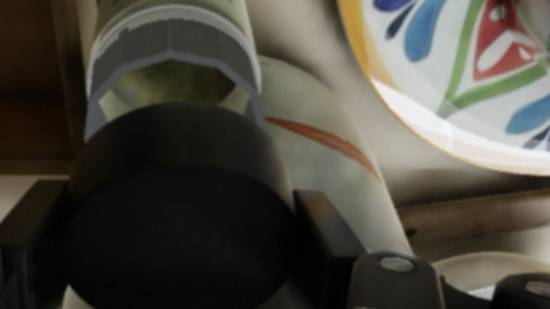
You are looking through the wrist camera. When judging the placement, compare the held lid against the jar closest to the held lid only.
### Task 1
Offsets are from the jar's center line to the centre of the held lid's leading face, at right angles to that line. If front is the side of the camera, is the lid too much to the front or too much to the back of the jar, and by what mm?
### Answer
Too much to the back, 4 mm.

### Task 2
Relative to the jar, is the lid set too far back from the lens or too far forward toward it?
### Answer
Too far back from the lens, 4 mm.

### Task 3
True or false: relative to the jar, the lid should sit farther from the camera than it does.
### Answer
False
